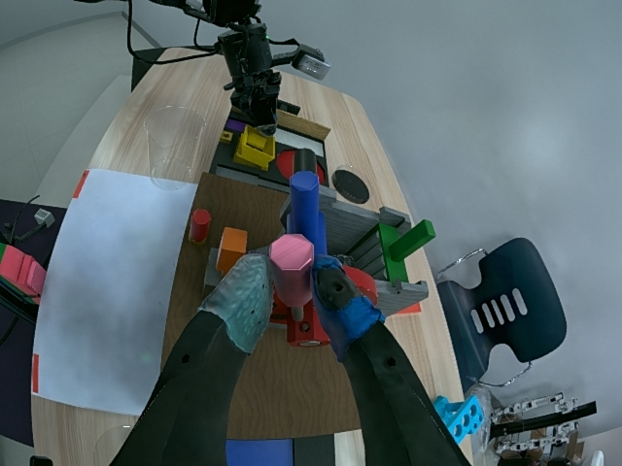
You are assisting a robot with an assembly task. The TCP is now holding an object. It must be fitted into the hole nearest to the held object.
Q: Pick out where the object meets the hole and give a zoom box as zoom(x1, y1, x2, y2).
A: zoom(240, 270, 340, 370)
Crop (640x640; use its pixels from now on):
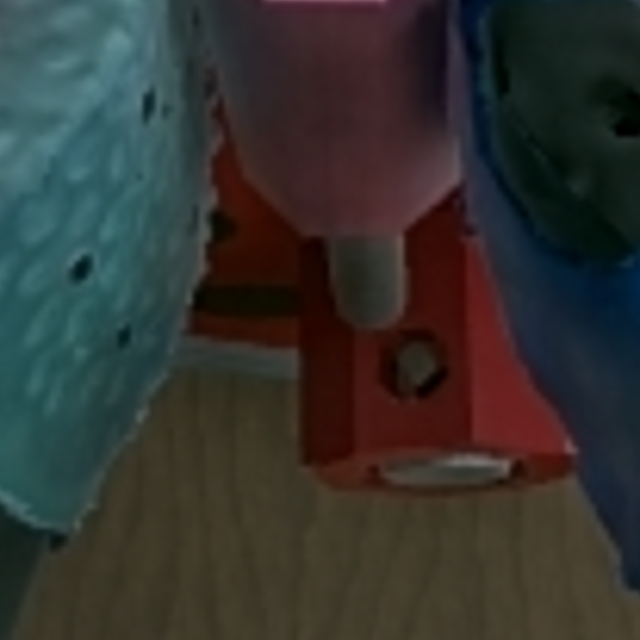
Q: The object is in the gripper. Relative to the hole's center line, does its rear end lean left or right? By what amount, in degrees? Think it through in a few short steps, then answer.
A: Leading end at [371, 305]
30 mm back along its center line: [353, 142]
If it were straight, that would be at [241, 165]
The difference has a component of 108.4 px right
At about 17.13 px/mm, that's 108.4 / 17.13 = 6.3 mm
Its rear end leans asin(6.3 / 30) = 12° that way, so its leading end points left
Answer: right, 12°
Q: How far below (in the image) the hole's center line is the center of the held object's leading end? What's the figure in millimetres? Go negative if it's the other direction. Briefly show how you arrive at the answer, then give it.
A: Leading end at [371, 305], hole at [412, 364]
Gap along the axis ≈ 12.2 mm
Pushed straight in, it lands at [409, 345]
Its miss has a component of 18.7 px up in the image
Scale that way ≈ 12.25 px/mm
Offset = 18.7 / 12.25 = 1.5 mm
Answer: -1.5
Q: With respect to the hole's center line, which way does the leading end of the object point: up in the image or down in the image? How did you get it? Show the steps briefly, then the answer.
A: Leading end at [371, 305]
30 mm back along its center line: [353, 142]
If it were straight, that would be at [241, 165]
The difference has a component of 20.9 px up in the image
At about 16.6 px/mm, that's 20.9 / 16.6 = 1.3 mm
Its rear end leans asin(1.3 / 30) = 2° that way, so its leading end points down in the image
Answer: down
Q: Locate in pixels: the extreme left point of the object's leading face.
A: [340, 304]
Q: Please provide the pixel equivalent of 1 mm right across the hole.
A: 12.6
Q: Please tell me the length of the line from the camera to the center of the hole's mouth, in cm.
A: 13.6 cm
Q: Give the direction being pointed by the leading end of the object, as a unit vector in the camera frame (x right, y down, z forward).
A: [-0.01, 0.59, 0.81]
